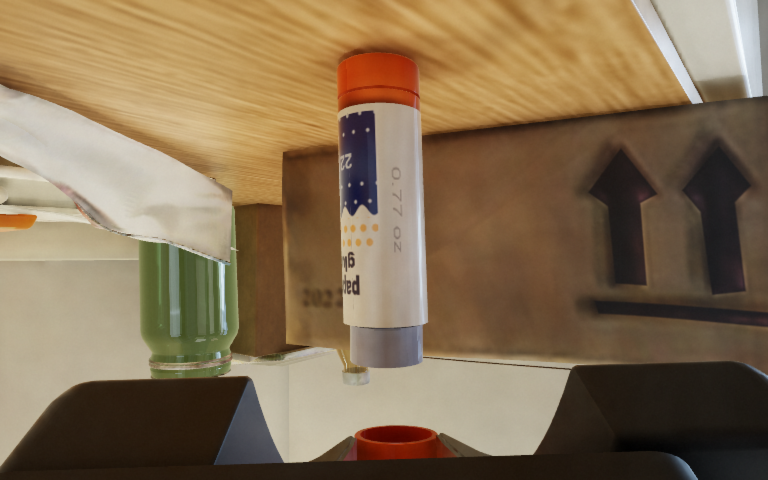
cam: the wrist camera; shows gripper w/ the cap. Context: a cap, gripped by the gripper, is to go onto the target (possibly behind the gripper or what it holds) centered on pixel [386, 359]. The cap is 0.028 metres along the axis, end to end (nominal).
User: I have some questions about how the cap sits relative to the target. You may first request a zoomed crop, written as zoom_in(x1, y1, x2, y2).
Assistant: zoom_in(300, 290, 490, 480)
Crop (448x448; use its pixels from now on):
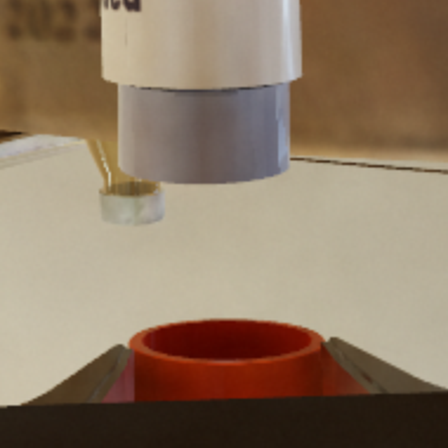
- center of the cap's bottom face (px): (226, 338)
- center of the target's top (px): (204, 164)
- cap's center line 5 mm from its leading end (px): (227, 377)
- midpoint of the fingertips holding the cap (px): (217, 369)
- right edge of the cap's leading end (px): (325, 338)
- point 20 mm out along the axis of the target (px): (206, 323)
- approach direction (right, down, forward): [-0.01, -1.00, 0.04]
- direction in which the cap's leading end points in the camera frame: [-0.01, -0.99, 0.17]
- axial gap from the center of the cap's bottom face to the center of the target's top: 25.8 mm
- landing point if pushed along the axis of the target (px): (224, 148)
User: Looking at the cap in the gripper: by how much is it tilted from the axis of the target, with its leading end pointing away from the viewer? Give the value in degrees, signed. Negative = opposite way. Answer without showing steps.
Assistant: 8
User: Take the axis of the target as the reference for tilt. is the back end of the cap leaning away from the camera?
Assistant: no
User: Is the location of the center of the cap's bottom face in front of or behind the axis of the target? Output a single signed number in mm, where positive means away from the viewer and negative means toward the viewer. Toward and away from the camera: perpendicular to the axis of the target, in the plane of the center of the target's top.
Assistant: 10.4
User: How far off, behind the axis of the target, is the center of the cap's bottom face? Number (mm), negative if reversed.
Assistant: 10.4
